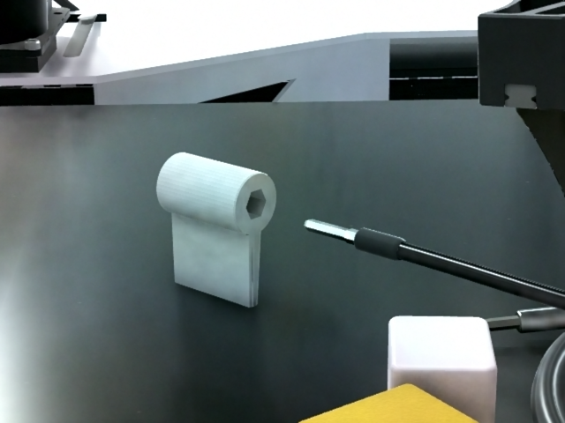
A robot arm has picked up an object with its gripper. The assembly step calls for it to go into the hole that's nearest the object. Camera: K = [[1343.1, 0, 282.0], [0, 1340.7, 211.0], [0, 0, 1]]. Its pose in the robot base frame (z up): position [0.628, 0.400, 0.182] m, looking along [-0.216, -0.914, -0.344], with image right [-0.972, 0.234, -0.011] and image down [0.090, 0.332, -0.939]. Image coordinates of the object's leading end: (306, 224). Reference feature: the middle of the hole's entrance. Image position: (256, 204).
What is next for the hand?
It's lined up and straight, so slide it straight in.

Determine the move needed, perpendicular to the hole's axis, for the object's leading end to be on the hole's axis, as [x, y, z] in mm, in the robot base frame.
[-0.5, -0.4, 1.7]

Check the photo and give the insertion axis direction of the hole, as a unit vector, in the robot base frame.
[0.60, -0.80, 0.00]
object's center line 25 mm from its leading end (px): (371, 242)
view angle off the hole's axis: 52 degrees
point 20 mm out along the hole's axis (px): (304, 217)
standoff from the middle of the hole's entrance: 21.3 mm
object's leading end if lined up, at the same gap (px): (307, 218)
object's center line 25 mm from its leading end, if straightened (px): (371, 242)
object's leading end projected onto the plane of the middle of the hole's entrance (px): (254, 209)
